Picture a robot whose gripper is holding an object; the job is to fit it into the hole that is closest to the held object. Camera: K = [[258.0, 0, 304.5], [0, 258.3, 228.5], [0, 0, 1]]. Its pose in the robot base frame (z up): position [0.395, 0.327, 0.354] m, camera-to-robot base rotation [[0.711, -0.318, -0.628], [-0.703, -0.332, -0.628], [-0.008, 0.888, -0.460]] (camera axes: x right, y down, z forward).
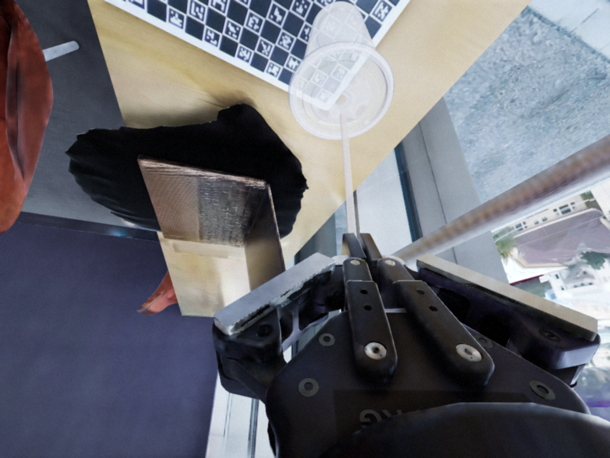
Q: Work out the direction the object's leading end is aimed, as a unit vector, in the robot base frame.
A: [0.00, -0.01, -1.00]

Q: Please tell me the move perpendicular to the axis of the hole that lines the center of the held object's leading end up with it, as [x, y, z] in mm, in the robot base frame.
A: [-3.6, -0.2, 0.0]

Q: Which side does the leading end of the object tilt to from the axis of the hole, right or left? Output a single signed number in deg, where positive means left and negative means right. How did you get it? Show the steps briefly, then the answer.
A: Leading end at (343, 114)
50 mm back along its center line: (346, 155)
If it were straight, that would be at (346, 155)
The difference has a component of 0.4 px left
At about 1.22 px/mm, that's 0.4 / 1.22 = 0.3 mm
Its rear end leans asin(0.3 / 50) = 0° that way
Answer: 0

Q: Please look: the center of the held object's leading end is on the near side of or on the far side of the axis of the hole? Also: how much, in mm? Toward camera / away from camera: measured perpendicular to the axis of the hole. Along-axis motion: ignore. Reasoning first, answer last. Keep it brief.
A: Leading end at (343, 114), hole at (338, 101)
Gap along the axis ≈ 22.6 mm
Pushed straight in, it lands at (341, 98)
Its miss has a component of 2.0 px to the near side
Scale that way ≈ 0.92 px/mm
Offset = 2.0 / 0.92 = 2.2 mm
Answer: near side, 2.2 mm

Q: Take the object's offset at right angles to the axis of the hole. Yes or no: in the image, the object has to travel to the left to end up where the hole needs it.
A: Yes

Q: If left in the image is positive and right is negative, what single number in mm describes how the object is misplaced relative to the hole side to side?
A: -2.9 mm

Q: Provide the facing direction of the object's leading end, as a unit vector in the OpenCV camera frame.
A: [0.02, -0.88, 0.47]

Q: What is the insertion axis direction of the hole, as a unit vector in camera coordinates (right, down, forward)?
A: [0.01, -0.89, 0.46]

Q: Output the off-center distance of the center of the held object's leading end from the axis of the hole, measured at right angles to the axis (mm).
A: 3.6 mm

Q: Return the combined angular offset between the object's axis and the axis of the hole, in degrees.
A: 1°
